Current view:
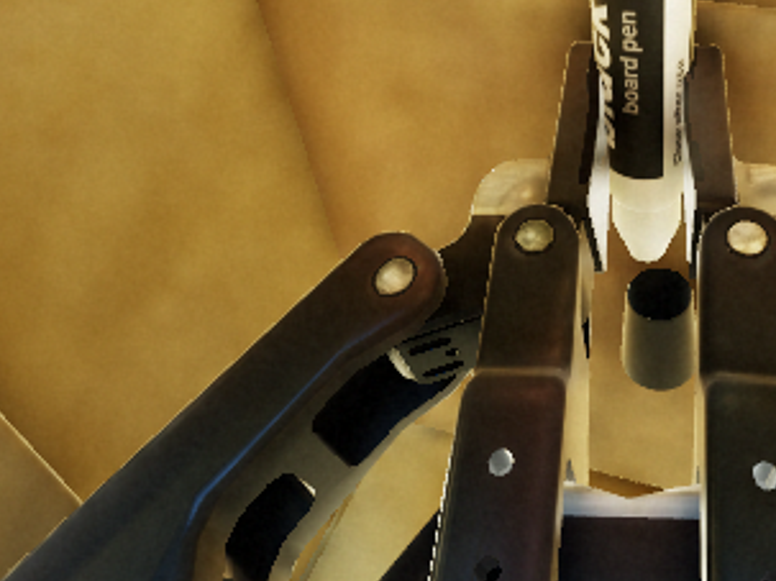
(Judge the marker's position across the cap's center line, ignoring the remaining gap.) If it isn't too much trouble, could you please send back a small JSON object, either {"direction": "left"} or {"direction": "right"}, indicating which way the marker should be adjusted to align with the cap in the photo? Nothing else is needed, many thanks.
{"direction": "right"}
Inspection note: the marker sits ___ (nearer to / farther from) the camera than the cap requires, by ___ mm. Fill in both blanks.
Farther from, 2 mm
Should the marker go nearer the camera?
Yes
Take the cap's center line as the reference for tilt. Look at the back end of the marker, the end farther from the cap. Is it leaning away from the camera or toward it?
Toward it
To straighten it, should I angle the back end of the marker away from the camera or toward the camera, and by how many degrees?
Away from the camera, 2 degrees
